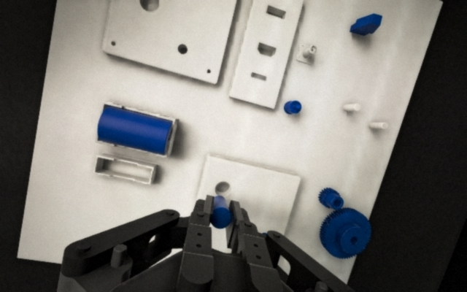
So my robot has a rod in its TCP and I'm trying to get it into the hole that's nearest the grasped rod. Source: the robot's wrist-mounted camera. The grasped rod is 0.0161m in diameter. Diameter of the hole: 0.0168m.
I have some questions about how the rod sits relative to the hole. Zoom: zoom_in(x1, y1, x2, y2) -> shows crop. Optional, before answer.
zoom_in(170, 160, 270, 260)
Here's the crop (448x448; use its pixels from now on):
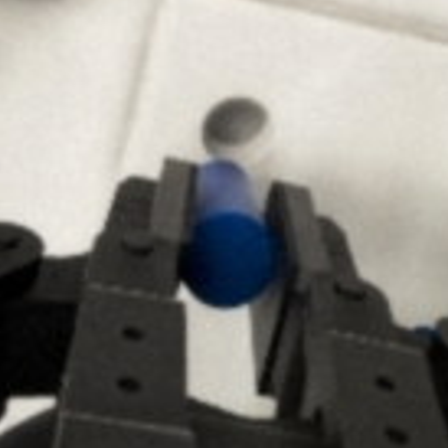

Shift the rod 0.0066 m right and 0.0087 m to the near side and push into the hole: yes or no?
No. Tilt the rod's rear end 11° to the far side, pivoting on its leading end. Then make that move, and slide it straight in.

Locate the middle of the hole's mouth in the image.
(237, 132)

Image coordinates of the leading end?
(218, 196)

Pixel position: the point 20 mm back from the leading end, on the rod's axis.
(221, 218)

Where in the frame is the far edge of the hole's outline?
(243, 166)

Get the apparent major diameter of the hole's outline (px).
72

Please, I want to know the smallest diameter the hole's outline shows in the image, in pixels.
68

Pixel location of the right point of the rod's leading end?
(254, 189)

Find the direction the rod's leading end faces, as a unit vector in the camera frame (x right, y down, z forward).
[-0.10, 0.06, 0.99]

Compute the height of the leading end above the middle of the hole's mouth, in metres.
0.0136

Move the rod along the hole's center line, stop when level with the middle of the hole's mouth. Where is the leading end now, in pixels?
(215, 172)

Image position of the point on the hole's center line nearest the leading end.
(242, 153)
